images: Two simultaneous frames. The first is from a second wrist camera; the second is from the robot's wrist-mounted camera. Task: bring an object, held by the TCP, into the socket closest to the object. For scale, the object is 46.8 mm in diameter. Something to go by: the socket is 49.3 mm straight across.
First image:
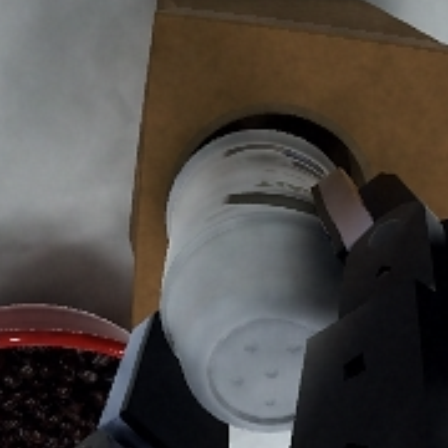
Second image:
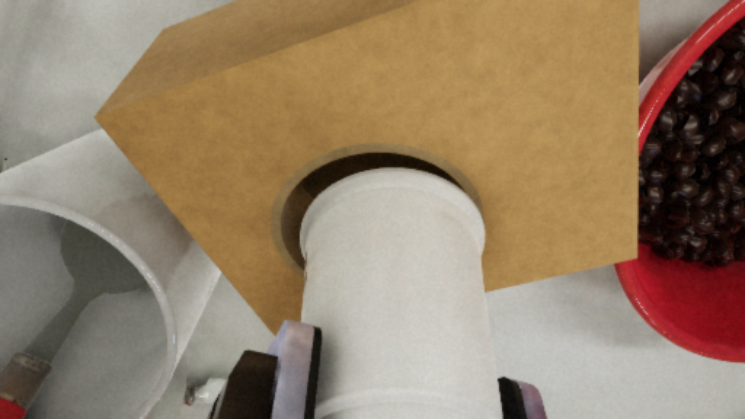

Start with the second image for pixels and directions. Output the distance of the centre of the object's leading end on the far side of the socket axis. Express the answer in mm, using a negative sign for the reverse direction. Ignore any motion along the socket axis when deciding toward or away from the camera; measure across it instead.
2.0

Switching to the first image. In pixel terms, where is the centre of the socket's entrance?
(272, 209)

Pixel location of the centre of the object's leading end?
(259, 219)

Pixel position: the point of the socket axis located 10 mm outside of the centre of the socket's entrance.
(273, 222)

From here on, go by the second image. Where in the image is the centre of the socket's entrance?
(377, 232)

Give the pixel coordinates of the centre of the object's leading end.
(391, 238)

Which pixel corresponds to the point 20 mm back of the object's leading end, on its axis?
(393, 300)

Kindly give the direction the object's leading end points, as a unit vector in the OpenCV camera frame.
[0.01, -0.66, 0.75]

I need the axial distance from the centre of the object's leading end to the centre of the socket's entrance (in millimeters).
0.7

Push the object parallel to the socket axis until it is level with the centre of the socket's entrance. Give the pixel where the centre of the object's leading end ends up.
(391, 237)

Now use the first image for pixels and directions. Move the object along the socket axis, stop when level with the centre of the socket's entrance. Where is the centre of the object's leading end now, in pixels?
(259, 218)
